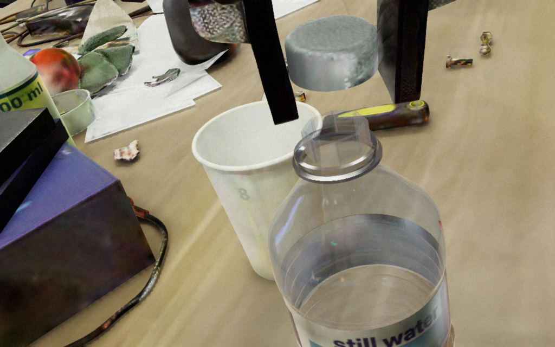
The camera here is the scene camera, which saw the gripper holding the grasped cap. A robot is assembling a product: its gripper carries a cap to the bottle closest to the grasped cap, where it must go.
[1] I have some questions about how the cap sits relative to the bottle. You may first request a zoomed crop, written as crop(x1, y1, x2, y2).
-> crop(230, 20, 430, 220)
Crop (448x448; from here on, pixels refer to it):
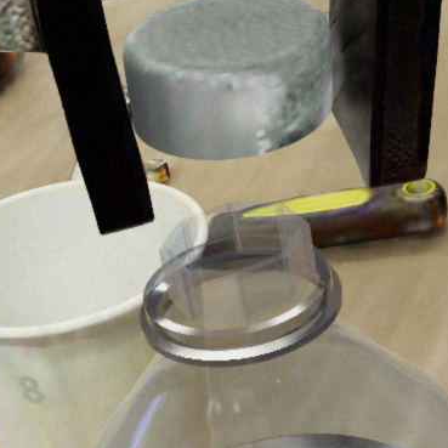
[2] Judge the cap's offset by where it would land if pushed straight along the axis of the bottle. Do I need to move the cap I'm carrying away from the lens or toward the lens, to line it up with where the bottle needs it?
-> I need to move it away from the lens.
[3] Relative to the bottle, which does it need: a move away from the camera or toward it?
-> away
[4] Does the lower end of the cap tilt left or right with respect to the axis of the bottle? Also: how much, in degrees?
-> left, 3 degrees
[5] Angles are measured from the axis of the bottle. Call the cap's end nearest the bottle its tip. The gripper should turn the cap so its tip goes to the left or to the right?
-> So the tip goes to the right.
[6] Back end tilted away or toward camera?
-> toward
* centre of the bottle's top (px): (233, 237)
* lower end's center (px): (231, 108)
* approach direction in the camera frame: [0.21, 0.81, 0.54]
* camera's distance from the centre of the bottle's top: 18.8 cm
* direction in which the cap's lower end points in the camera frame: [0.17, 0.78, 0.60]
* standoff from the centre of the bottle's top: 22 mm
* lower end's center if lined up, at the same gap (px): (206, 95)
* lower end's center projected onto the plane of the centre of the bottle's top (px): (258, 253)
